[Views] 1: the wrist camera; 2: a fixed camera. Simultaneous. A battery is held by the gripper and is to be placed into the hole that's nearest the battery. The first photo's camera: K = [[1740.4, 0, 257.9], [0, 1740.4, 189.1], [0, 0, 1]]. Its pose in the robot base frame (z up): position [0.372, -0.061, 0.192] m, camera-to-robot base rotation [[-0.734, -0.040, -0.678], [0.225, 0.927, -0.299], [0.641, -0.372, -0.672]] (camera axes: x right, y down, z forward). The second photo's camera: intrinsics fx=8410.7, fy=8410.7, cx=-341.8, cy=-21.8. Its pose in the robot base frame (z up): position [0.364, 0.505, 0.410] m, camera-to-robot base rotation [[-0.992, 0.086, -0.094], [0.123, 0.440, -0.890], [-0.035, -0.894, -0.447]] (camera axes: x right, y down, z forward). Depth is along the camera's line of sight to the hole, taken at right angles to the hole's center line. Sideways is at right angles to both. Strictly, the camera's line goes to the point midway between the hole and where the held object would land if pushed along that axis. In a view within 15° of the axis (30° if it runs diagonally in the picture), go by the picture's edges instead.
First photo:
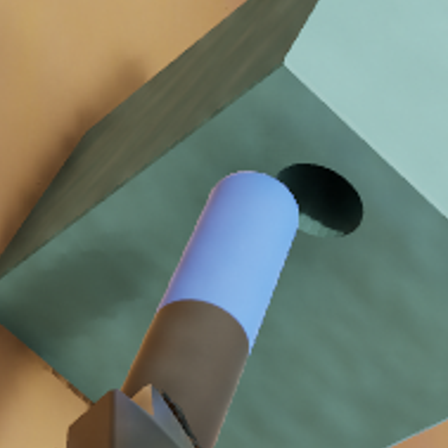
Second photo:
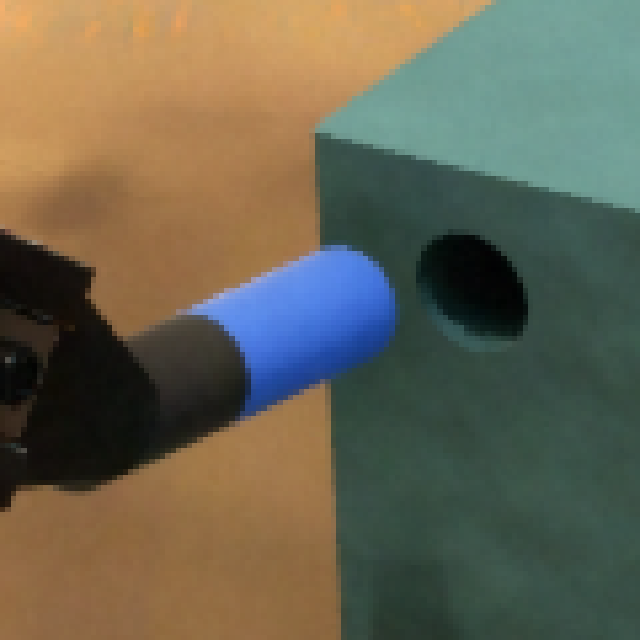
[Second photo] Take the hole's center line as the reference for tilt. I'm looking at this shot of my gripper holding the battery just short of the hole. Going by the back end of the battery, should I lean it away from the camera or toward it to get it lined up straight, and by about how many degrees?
Away from the camera, 7°
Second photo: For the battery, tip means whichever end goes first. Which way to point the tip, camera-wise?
Toward the camera.
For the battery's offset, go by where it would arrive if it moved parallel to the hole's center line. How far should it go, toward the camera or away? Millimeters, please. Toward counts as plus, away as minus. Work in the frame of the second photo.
+4.3 mm
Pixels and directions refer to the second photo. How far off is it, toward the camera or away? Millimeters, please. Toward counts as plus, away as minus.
-4.3 mm
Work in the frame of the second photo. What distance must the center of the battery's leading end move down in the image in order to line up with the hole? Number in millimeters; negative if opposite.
5.4
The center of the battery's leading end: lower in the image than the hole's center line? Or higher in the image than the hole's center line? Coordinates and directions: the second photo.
higher
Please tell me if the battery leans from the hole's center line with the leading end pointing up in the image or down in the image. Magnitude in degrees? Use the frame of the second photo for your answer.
down, 7°
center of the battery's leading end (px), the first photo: (257, 202)
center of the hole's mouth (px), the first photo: (317, 201)
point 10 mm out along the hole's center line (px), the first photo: (288, 257)
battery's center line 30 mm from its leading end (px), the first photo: (184, 375)
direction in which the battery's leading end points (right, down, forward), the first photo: [0.24, -0.56, 0.79]
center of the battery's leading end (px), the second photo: (354, 301)
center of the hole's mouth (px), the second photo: (471, 292)
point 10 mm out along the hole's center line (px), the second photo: (408, 339)
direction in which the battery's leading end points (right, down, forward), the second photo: [0.60, -0.22, 0.77]
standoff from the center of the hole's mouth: 7.9 mm
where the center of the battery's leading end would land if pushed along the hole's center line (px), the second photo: (404, 264)
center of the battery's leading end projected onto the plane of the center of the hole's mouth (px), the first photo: (281, 158)
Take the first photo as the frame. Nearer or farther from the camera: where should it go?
farther
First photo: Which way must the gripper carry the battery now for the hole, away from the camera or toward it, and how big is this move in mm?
Away from the camera, 3.4 mm.
